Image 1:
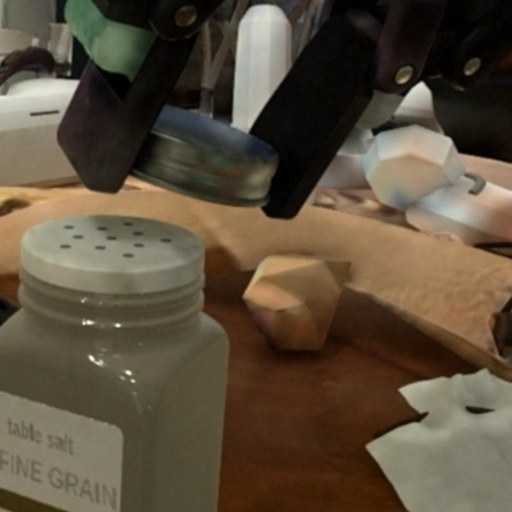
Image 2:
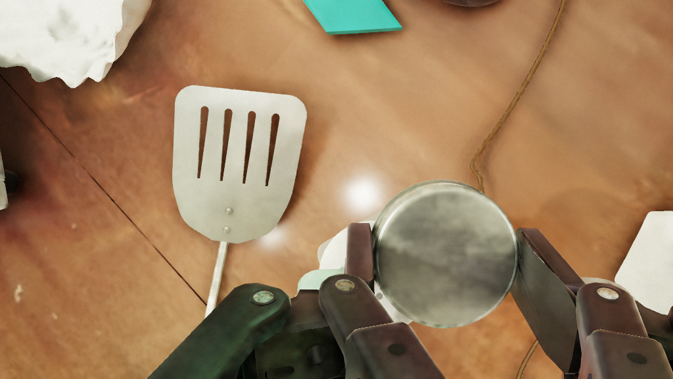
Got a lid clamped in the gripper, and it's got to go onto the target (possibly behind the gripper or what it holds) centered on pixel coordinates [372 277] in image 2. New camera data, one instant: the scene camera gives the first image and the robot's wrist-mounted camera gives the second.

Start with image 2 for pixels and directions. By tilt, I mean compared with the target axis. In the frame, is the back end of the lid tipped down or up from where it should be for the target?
down

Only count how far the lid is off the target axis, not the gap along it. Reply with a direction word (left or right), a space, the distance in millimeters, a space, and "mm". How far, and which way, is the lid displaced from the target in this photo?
right 23 mm

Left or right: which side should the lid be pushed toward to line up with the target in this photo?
left

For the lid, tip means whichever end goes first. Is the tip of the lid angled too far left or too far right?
Too far left

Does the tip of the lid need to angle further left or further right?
Further right

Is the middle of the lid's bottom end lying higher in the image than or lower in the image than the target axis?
Higher

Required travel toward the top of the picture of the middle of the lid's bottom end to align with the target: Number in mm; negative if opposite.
-10
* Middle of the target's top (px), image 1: (113, 238)
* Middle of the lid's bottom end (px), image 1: (175, 171)
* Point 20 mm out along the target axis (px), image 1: (117, 146)
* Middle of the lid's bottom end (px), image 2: (439, 250)
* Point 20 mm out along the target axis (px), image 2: (361, 284)
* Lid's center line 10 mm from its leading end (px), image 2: (445, 256)
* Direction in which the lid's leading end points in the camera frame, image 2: [0.02, -0.08, 1.00]
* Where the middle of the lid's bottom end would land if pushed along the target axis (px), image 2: (440, 248)
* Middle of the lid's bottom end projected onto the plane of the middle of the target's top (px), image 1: (173, 213)

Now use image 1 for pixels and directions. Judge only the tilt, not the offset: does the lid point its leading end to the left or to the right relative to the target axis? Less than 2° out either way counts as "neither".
Left

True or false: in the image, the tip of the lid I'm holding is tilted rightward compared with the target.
False

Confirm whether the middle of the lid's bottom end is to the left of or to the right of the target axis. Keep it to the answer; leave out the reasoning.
Right
